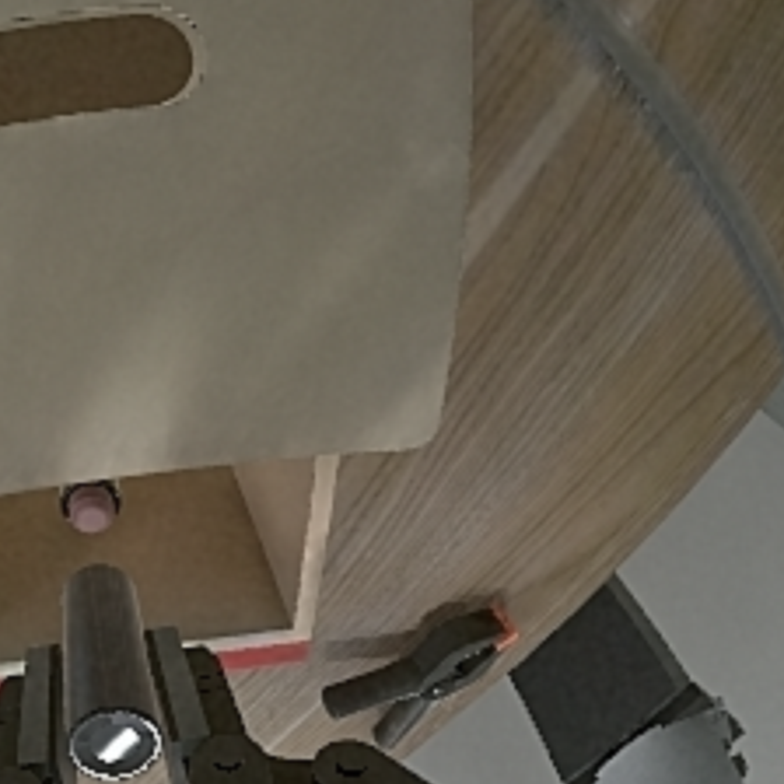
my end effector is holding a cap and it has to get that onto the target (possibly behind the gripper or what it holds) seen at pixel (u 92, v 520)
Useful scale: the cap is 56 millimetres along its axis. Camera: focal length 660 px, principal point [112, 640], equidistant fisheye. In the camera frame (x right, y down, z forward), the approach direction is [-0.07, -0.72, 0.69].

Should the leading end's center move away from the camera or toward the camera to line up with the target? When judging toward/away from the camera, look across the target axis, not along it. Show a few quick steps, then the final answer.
Leading end at [99, 597], target at [92, 520]
Gap along the axis ≈ 12.6 mm
Pushed straight on, it lands at [96, 565]
Its miss has a component of 44.7 px away from the camera
Scale that way ≈ 3.02 px/mm
Offset = 44.7 / 3.02 = 14.8 mm
So: Toward
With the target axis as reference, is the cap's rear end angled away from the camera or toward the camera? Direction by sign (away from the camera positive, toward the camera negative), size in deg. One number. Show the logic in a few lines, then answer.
If it were straight, the cap would be seen about 43° from end-on
It's seen about 29° from end-on
Its rear end leans 43 - 29 = 14° toward the camera, so its leading end points away from the camera
So: -14
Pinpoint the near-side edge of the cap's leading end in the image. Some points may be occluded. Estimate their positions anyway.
[96, 564]
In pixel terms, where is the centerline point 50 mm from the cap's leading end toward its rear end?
[113, 724]
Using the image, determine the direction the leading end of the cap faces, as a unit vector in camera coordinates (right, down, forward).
[-0.07, -0.54, 0.84]
